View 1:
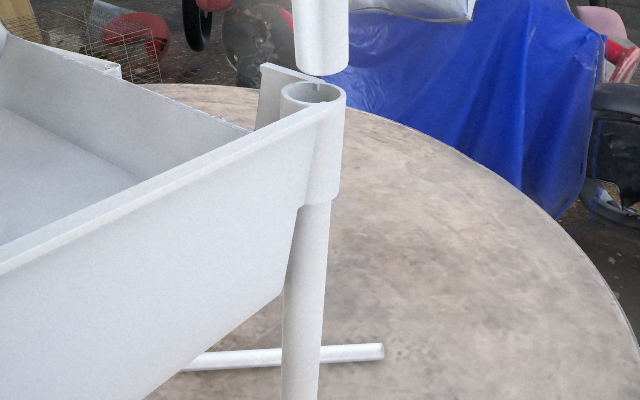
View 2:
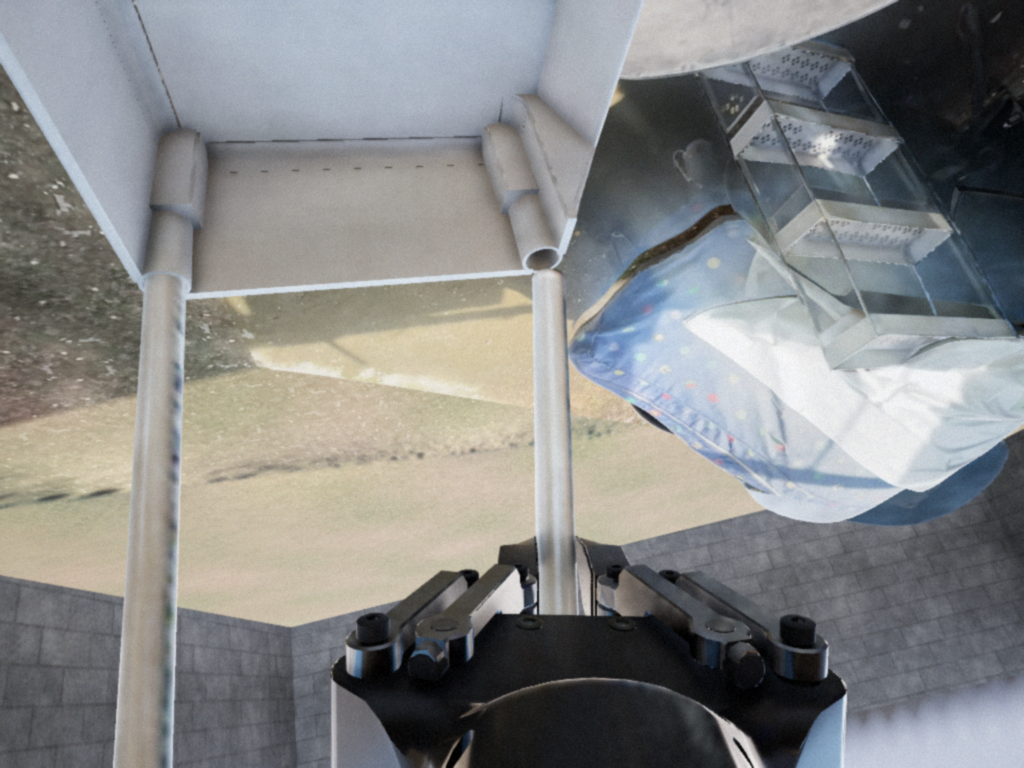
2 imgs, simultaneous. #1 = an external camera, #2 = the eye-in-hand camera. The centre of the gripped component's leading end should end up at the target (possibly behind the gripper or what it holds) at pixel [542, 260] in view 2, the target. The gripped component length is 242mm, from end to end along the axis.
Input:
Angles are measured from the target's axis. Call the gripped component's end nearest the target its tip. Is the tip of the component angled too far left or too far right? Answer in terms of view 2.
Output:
Too far right

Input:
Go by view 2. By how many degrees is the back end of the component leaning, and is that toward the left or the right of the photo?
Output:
12°, toward the left.

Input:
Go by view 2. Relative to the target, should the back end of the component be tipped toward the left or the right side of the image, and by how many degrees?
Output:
Toward the right side, 12 degrees

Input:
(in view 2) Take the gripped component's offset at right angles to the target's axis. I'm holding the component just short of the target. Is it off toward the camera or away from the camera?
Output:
It's off away from the camera.

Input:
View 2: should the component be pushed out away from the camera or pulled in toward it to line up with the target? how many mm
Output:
pulled in toward the camera, 1.8 mm
